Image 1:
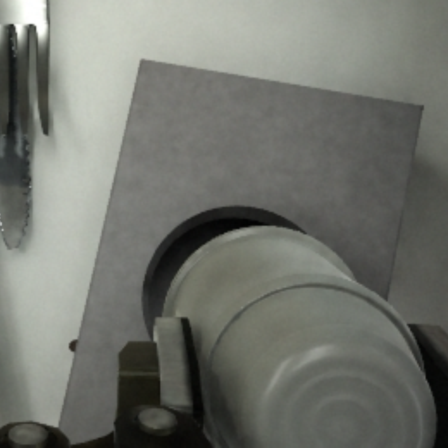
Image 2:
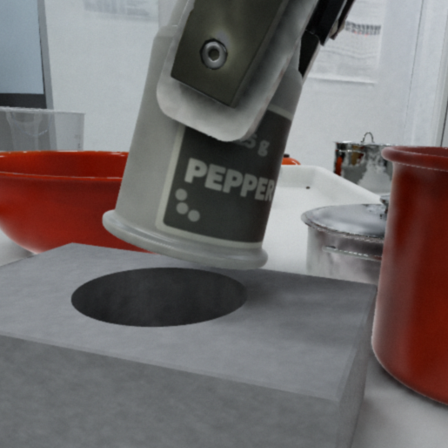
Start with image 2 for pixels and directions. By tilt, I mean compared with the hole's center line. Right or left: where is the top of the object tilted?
right
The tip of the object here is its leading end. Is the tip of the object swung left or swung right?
It's swung left.
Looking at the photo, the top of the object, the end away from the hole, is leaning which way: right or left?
right
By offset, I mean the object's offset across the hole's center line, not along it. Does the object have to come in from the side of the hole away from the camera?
Yes
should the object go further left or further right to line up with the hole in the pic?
further left
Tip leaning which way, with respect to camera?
Toward the camera.
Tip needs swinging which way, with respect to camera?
Away from the camera.
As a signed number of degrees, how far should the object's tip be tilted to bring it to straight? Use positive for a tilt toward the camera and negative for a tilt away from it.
-2°
